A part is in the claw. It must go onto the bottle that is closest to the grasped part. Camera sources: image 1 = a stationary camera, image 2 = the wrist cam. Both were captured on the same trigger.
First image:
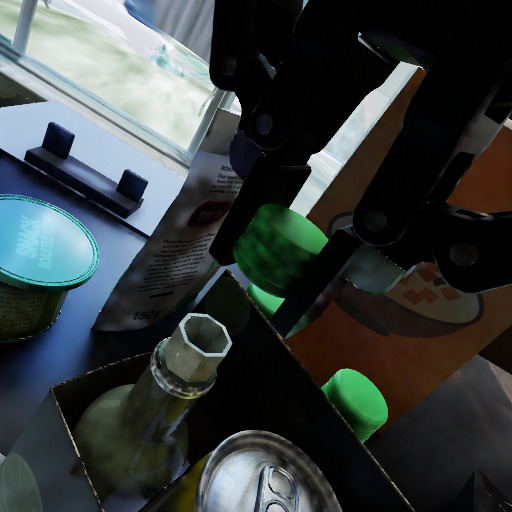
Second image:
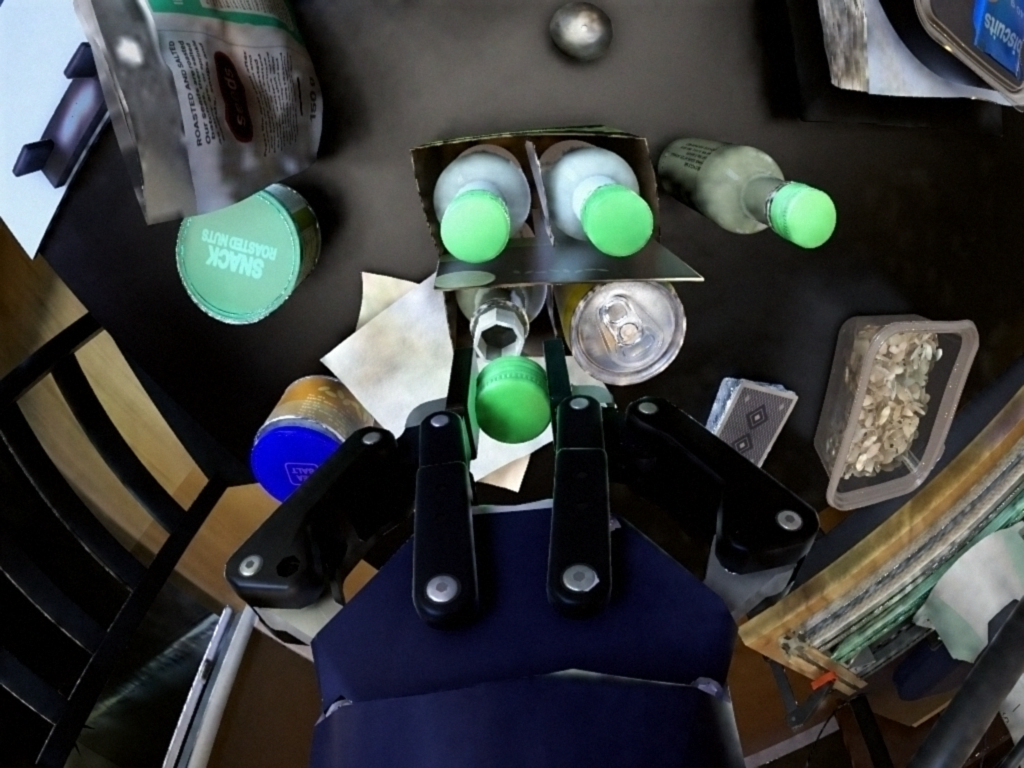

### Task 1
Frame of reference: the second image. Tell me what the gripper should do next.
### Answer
Move the part 5.3 mm left. Then slide it straight on.
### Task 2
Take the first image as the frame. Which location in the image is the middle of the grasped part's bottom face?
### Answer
(268, 271)
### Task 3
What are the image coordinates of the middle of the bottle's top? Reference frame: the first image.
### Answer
(206, 333)
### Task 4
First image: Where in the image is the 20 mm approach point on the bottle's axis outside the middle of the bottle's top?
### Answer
(234, 293)
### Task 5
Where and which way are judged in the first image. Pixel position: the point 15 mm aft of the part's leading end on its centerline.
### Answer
(294, 234)
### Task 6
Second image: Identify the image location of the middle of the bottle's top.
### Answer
(498, 343)
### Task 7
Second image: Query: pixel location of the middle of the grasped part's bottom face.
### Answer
(513, 386)
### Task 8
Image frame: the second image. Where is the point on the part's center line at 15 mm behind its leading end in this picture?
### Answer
(513, 410)
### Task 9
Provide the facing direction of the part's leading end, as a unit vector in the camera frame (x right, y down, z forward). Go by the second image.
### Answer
[-0.01, -0.50, 0.87]
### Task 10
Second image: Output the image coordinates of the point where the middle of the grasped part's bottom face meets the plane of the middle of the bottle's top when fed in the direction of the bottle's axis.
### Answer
(512, 343)
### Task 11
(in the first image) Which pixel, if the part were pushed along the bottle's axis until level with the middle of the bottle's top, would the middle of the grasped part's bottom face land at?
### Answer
(215, 345)
